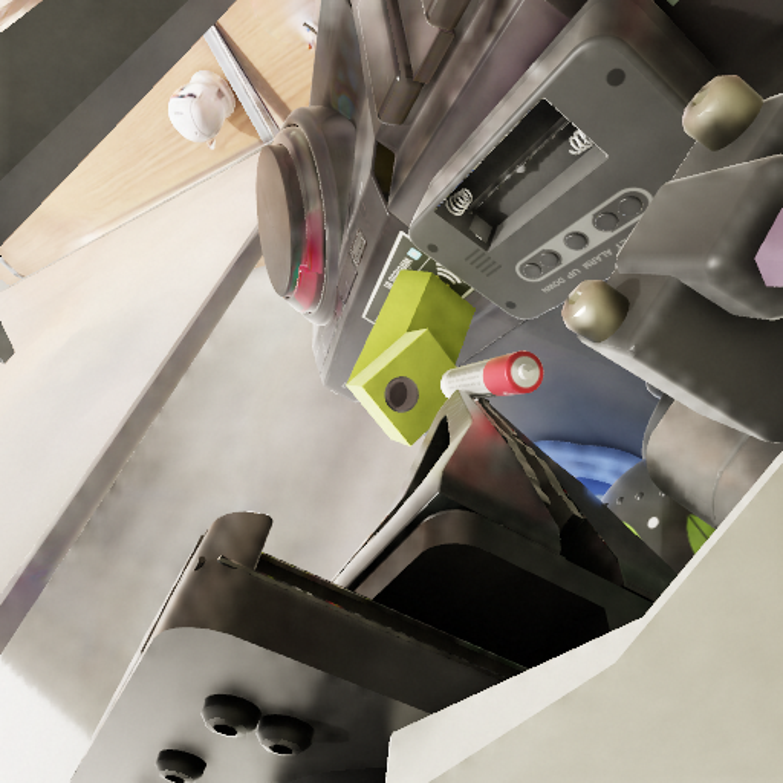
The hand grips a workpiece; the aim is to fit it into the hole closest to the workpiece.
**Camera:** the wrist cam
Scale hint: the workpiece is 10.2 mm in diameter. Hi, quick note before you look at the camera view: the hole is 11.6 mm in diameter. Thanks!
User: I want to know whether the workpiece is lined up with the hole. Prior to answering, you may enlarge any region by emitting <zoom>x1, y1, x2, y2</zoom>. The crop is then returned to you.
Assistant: <zoom>350, 300, 530, 480</zoom>
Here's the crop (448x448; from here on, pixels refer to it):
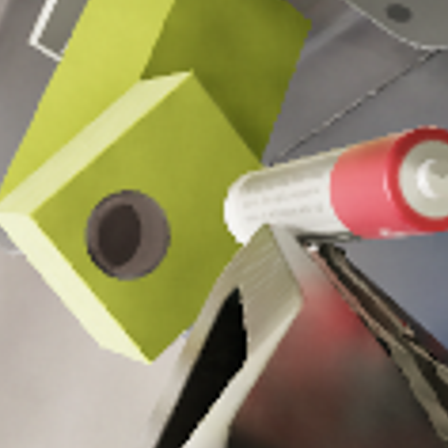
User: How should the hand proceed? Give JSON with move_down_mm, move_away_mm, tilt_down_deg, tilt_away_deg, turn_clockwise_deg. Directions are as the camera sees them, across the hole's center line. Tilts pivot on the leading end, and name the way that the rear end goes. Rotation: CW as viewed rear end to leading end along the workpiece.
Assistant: {"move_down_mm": 4.9, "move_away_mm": -7.9, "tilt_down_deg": 5, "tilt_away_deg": 3, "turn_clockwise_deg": 0}
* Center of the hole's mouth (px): x=128, y=235
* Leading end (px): x=261, y=211
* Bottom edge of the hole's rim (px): x=124, y=274
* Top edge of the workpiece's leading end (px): x=263, y=171
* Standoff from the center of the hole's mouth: 27.5 mm
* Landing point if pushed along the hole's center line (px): x=181, y=206
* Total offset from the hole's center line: 9.3 mm
